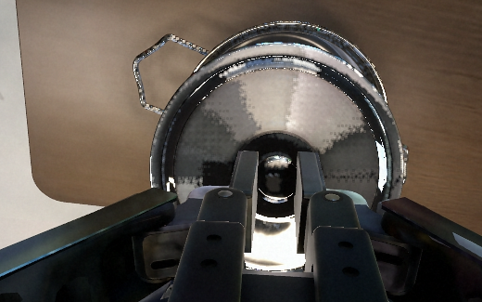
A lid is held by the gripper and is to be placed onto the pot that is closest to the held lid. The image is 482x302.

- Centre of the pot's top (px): (283, 133)
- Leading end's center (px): (276, 174)
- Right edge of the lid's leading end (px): (400, 144)
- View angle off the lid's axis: 10 deg
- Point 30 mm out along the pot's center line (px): (291, 162)
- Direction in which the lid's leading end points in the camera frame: [0.01, -0.20, 0.98]
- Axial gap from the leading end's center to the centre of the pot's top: 38 mm
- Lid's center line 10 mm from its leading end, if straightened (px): (278, 187)
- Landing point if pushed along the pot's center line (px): (268, 135)
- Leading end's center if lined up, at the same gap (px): (293, 171)

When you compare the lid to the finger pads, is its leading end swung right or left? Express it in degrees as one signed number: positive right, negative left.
-2

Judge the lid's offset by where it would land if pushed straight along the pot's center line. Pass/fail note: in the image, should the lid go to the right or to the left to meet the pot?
To the right

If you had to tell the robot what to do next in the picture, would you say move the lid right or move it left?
I'd say move it right.

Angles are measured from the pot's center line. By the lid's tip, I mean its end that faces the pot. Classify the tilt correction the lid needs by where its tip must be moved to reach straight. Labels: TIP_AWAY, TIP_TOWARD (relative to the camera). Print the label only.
TIP_TOWARD
